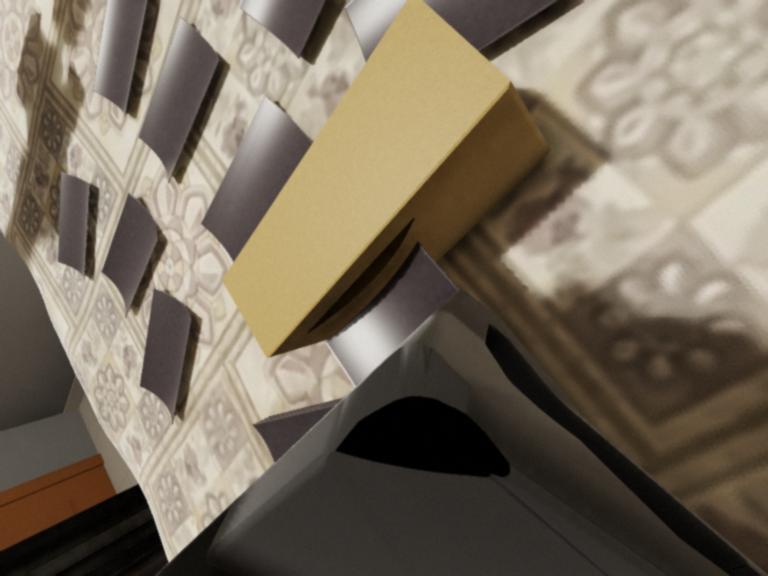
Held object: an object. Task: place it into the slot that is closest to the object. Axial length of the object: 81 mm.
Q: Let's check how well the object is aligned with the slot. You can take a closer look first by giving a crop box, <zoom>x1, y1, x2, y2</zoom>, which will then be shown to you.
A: <zoom>240, 190, 460, 410</zoom>
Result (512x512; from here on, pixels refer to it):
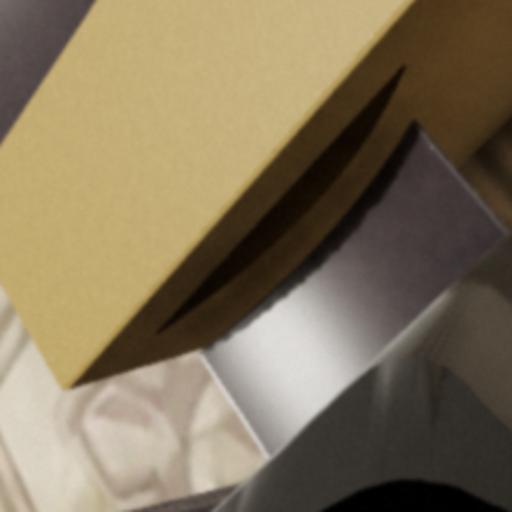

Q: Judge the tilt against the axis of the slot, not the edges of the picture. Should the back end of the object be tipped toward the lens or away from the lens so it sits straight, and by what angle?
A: Away from the lens, 2°
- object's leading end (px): [307, 245]

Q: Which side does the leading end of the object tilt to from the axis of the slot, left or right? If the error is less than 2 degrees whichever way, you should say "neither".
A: neither
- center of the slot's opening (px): [287, 212]
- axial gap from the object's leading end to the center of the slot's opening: 3.4 mm
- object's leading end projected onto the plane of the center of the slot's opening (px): [294, 226]
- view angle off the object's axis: 71 degrees

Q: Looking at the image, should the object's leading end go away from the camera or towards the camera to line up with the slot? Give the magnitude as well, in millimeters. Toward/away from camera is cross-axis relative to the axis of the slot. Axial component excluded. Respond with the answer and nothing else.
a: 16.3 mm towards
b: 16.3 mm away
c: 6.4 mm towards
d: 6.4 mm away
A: c

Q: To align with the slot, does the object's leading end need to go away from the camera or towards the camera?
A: towards
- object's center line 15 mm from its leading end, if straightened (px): [371, 334]
